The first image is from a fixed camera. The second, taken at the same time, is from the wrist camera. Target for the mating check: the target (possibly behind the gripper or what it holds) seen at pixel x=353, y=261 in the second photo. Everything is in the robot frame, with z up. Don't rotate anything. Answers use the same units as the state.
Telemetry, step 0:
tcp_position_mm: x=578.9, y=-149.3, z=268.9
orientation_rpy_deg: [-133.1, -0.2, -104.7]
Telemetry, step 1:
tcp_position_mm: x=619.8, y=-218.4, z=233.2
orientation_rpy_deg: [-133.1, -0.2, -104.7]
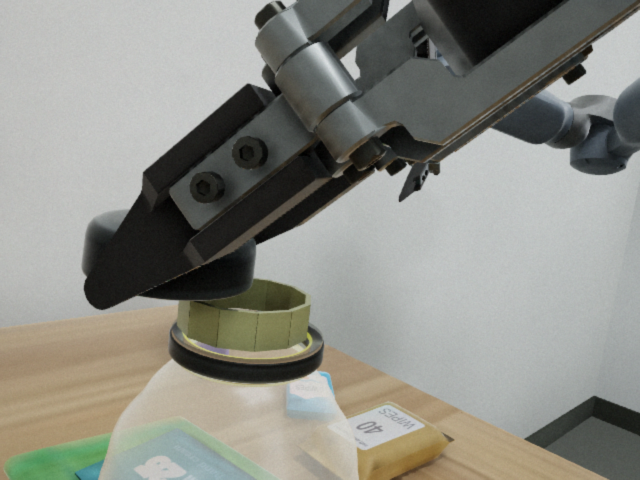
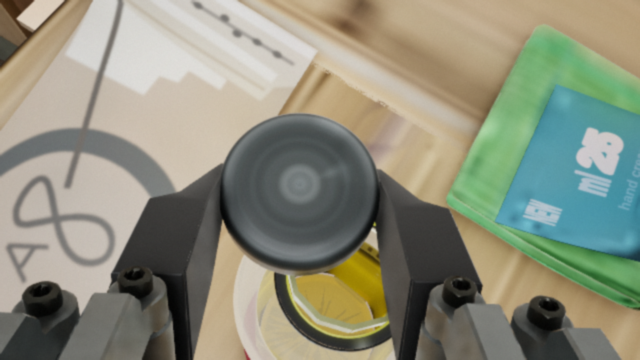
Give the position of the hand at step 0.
x=578.9, y=-149.3, z=268.9
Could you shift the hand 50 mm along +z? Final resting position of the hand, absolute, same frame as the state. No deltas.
x=619.8, y=-218.4, z=283.2
